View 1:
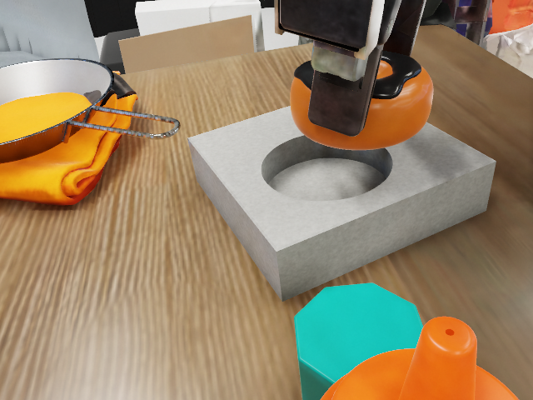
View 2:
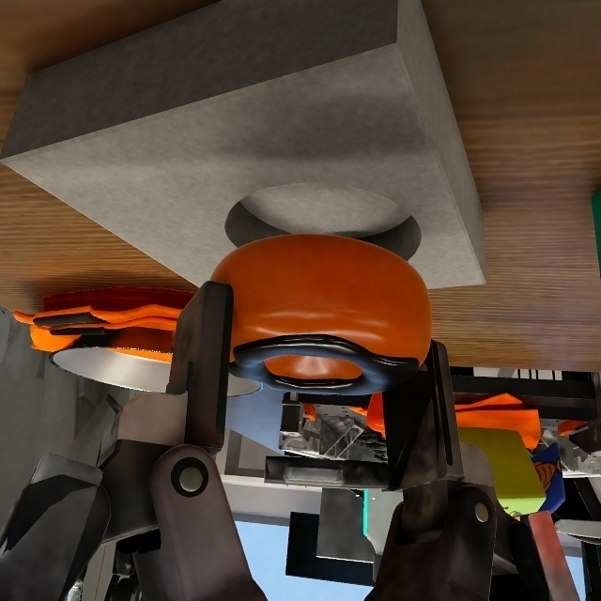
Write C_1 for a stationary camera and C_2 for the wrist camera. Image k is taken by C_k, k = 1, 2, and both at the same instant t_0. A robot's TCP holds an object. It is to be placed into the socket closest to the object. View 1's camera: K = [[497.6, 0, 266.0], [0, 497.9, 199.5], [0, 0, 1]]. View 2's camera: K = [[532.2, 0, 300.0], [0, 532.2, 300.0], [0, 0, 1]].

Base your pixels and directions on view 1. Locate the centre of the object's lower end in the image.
(358, 121)
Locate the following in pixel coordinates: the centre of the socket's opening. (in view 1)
(325, 163)
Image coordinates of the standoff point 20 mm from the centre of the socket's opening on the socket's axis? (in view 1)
(324, 126)
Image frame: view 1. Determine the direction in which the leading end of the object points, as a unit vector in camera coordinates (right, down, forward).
[0.07, 0.80, 0.60]
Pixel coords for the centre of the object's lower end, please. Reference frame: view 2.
(319, 280)
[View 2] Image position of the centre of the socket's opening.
(322, 239)
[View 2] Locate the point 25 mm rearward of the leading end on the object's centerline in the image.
(313, 369)
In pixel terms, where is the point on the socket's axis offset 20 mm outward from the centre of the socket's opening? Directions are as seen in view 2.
(318, 298)
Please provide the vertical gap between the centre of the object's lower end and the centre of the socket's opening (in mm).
21 mm
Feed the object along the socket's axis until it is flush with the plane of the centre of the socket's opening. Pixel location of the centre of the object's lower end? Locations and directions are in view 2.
(324, 214)
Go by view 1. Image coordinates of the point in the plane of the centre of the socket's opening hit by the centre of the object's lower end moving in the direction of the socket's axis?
(358, 160)
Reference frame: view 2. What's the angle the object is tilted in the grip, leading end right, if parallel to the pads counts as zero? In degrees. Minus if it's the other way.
0
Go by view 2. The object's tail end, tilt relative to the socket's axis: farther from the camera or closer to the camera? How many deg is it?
Closer, 2 deg
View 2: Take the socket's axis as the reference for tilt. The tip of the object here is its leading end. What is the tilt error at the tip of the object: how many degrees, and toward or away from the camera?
2° away from the camera
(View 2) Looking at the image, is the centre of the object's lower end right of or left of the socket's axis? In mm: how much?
0 mm
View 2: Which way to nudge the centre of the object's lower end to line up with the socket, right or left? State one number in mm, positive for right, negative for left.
0
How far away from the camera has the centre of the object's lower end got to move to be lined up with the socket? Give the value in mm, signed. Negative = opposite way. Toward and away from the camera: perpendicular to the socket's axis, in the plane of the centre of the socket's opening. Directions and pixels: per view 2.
16
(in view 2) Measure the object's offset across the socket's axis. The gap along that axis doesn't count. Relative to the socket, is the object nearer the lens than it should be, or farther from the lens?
Nearer
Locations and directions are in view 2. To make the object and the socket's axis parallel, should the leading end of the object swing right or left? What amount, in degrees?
Right, 1 deg
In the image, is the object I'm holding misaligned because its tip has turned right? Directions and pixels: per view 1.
No
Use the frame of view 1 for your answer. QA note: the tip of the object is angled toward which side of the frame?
Left
